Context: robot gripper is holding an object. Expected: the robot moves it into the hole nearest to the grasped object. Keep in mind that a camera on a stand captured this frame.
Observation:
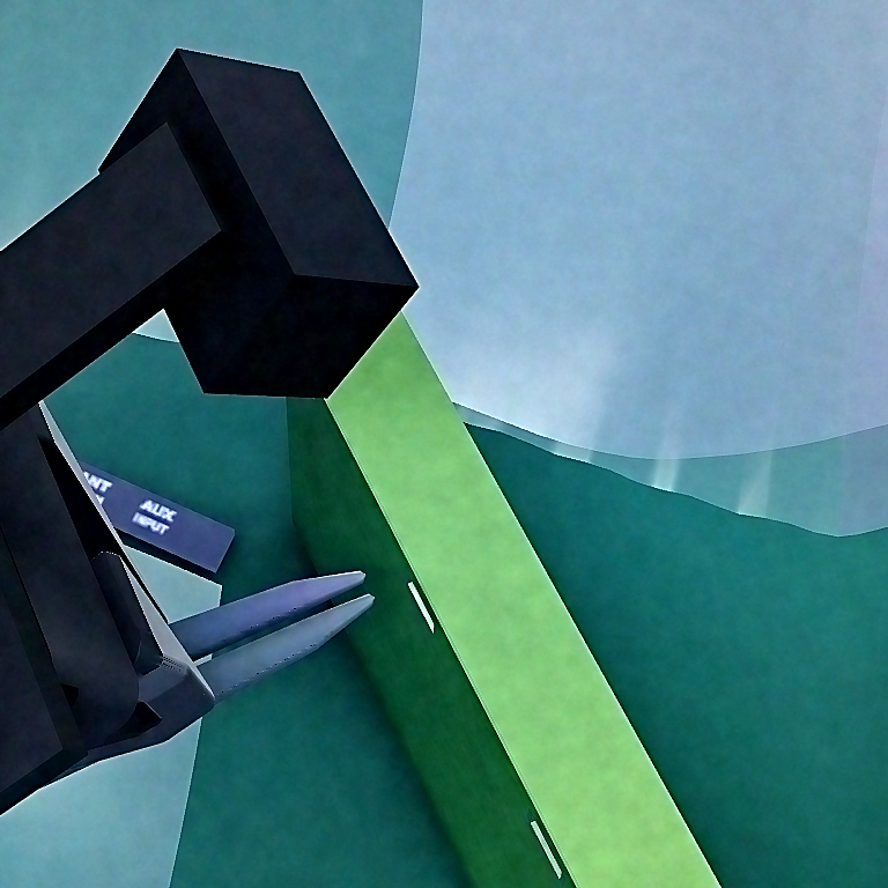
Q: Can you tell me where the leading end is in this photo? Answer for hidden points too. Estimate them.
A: (371, 585)
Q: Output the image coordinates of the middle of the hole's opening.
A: (420, 603)
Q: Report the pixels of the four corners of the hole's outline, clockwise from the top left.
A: (408, 574), (434, 624), (433, 633), (407, 583)
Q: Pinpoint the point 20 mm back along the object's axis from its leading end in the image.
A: (280, 625)
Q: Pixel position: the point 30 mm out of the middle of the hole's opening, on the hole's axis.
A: (283, 660)
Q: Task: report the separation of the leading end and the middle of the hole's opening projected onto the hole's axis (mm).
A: 8.0
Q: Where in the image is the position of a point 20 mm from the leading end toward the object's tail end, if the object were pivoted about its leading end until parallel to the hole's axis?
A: (279, 622)
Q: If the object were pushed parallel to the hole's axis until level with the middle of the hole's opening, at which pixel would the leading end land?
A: (406, 570)
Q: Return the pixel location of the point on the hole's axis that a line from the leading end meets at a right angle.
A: (384, 618)
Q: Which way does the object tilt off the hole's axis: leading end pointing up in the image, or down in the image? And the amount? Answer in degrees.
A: 2° up
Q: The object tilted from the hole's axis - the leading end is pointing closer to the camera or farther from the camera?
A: Closer
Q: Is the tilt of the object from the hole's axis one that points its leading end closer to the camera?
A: Yes
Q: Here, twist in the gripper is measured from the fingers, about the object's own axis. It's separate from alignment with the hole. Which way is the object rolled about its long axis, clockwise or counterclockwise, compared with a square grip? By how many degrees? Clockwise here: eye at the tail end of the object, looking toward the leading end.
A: 1° clockwise
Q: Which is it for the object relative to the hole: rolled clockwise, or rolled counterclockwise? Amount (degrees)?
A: 1° clockwise
